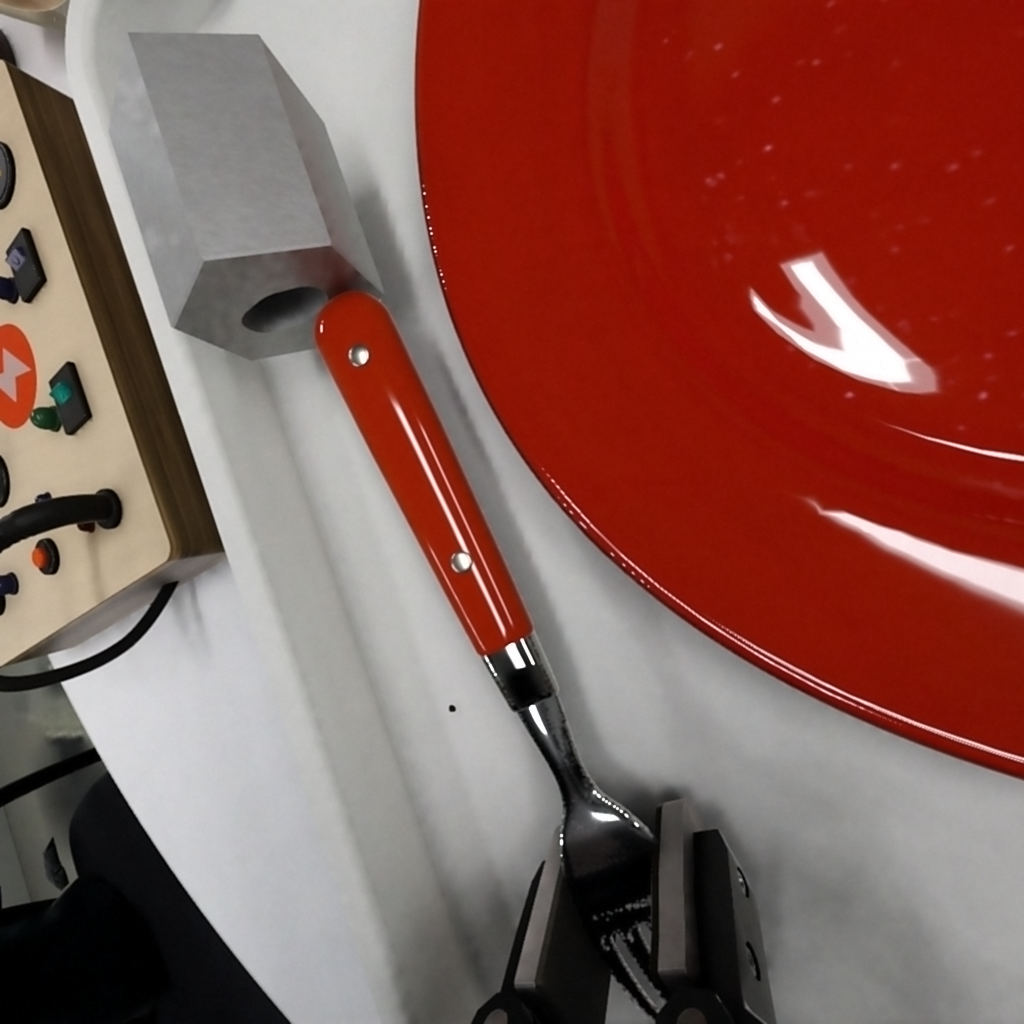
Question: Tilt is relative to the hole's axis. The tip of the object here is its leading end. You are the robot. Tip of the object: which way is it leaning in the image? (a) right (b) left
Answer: b
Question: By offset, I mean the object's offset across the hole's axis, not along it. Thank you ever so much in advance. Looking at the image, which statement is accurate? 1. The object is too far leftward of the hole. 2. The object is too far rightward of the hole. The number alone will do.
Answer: 2
